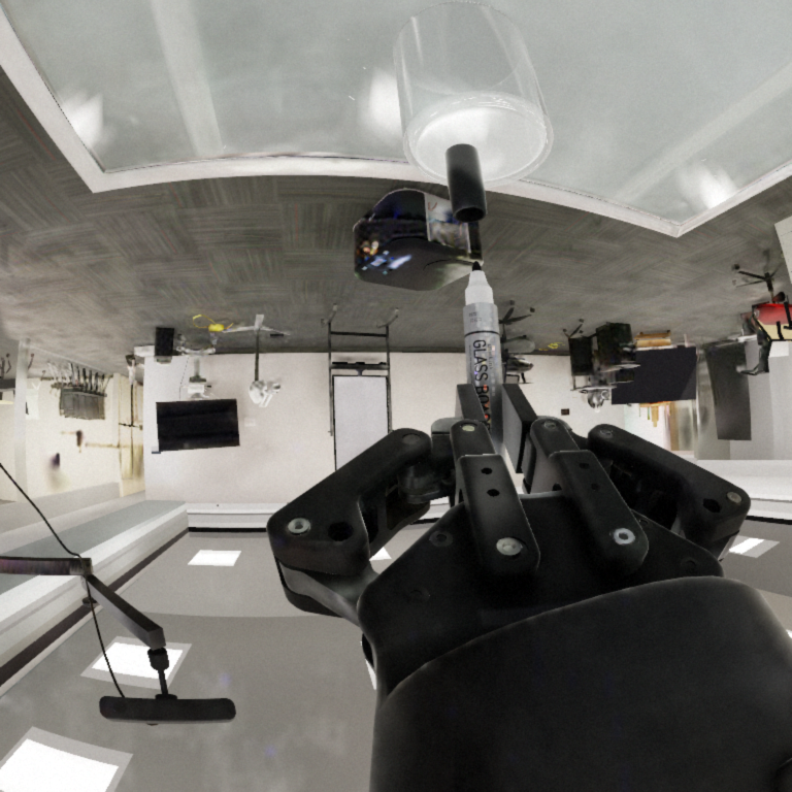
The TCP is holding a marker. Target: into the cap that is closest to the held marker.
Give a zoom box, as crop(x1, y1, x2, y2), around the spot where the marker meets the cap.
crop(400, 190, 540, 330)
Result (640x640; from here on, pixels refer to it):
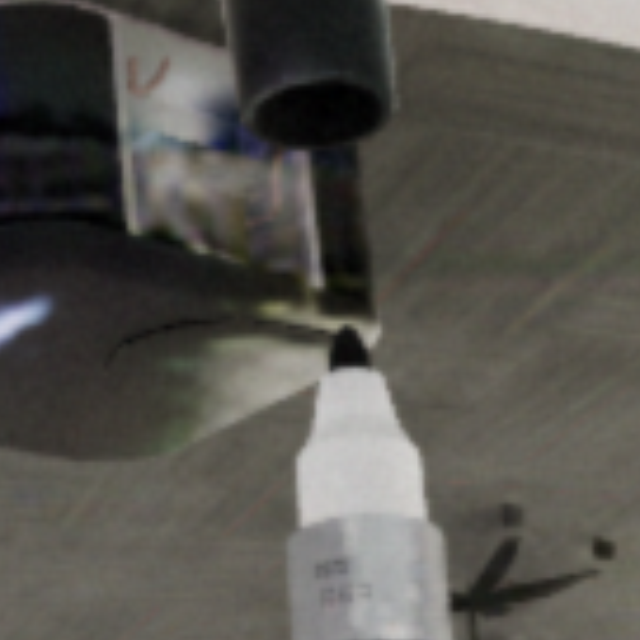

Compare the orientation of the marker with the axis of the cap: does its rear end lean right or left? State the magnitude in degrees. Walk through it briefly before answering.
Leading end at (346, 326)
30 mm back along its center line: (369, 597)
If it were straight, that would be at (373, 603)
The difference has a component of 3.9 px left
At about 10.1 px/mm, that's 3.9 / 10.1 = 0.4 mm
Its rear end leans asin(0.4 / 30) = 1° that way, so its leading end points right
Answer: Left, 1°

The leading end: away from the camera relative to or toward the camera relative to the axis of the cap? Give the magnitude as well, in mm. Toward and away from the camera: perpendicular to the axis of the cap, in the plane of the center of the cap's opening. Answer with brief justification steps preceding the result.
Leading end at (346, 326), cap at (318, 114)
Gap along the axis ≈ 20.1 mm
Pushed straight in, it lands at (326, 159)
Its miss has a component of 45.4 px away from the camera
Scale that way ≈ 4.62 px/mm
Offset = 45.4 / 4.62 = 9.8 mm
Answer: Away, 9.8 mm

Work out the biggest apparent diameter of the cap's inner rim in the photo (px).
130 px

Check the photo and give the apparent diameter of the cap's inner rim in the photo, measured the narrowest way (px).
64 px

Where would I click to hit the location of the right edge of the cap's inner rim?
(384, 108)

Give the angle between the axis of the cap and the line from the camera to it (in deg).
60°

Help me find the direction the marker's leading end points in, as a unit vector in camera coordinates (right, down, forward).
[-0.01, -0.99, 0.15]

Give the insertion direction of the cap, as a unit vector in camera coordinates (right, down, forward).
[-0.04, -0.99, 0.10]

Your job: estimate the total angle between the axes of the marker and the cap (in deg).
4°
